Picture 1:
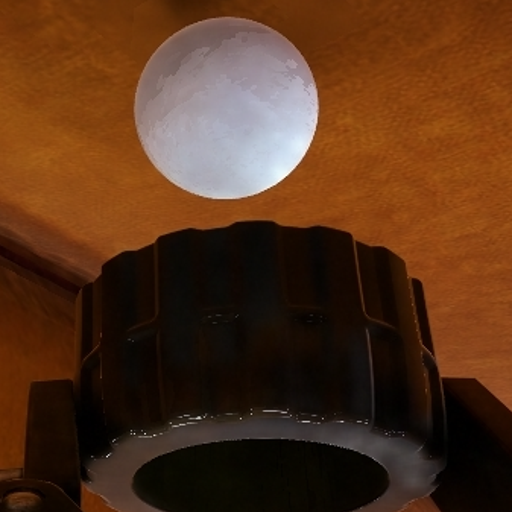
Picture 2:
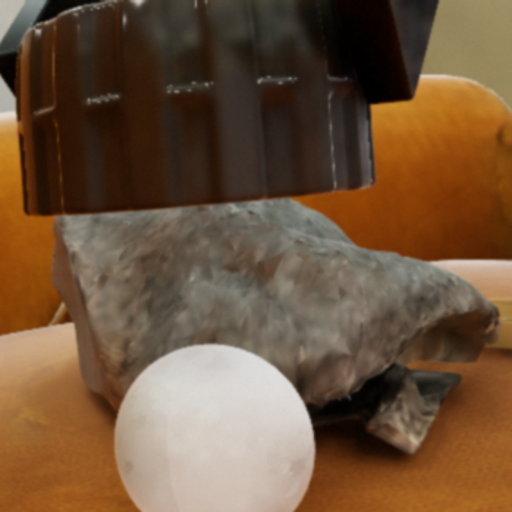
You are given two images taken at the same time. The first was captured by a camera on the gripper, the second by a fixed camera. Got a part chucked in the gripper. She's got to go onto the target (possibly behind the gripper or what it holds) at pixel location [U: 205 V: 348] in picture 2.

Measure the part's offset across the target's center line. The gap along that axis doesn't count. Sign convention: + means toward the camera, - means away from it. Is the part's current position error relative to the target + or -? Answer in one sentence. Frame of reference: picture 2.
The error is +.
